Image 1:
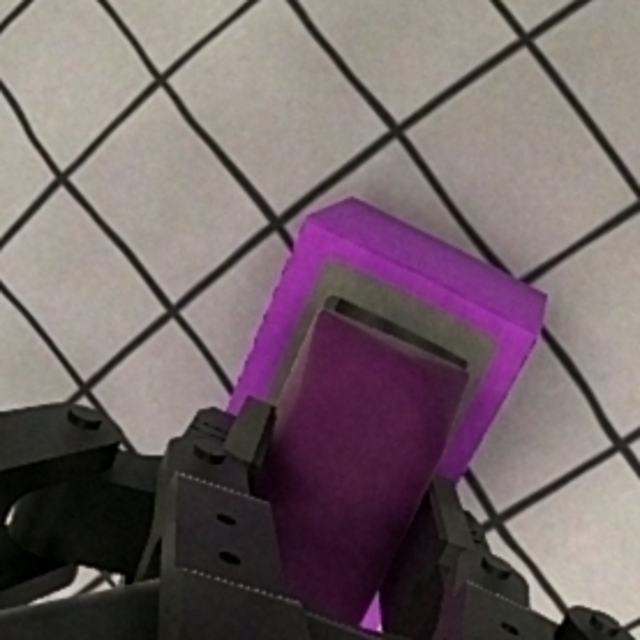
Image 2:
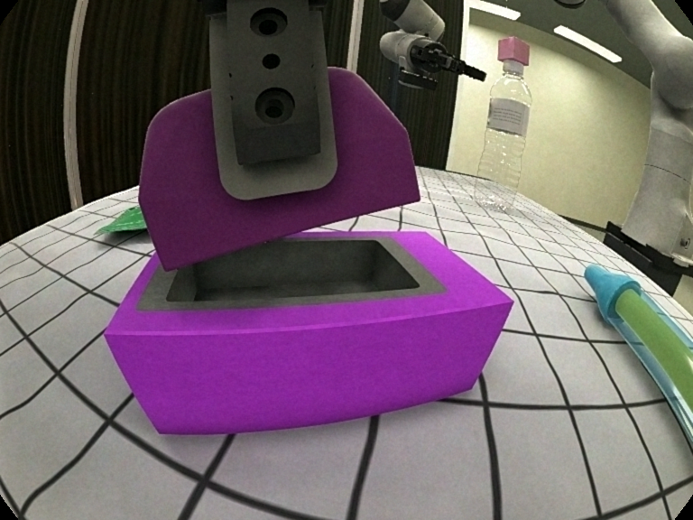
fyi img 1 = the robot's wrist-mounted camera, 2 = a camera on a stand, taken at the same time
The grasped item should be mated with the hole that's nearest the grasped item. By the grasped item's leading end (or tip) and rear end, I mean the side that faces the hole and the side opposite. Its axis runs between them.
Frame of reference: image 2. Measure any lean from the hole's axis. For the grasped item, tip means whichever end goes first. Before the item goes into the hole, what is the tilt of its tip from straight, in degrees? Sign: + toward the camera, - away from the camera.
+9.7°

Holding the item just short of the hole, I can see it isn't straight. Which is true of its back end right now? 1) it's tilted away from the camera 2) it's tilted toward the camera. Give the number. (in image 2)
1

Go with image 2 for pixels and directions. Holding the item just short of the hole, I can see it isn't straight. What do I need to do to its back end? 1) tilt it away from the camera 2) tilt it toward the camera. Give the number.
2

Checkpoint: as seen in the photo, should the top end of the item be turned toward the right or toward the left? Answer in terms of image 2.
right

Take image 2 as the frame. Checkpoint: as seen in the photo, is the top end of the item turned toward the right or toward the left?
left

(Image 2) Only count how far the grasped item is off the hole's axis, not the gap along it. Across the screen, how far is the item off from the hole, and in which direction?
1 mm to the left

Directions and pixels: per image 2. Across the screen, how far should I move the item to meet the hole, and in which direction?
1 mm to the right

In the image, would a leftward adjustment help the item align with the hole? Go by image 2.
No
